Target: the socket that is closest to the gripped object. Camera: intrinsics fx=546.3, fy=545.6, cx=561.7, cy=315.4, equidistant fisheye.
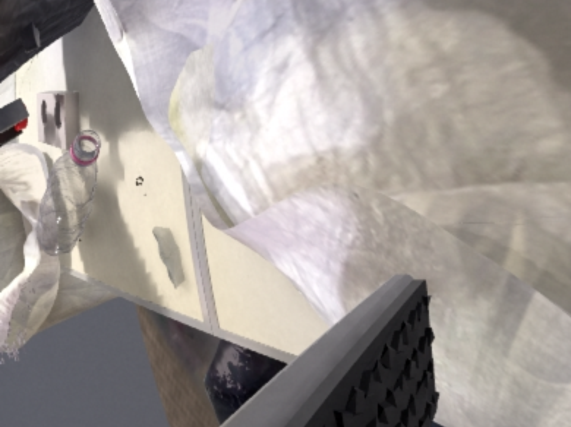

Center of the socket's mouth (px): (44, 113)
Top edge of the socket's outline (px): (43, 99)
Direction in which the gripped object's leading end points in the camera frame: [0.30, -0.40, 0.86]
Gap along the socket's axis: 26.4 mm
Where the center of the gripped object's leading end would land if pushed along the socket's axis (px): (43, 111)
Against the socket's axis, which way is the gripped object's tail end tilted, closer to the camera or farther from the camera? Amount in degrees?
Closer, 5°
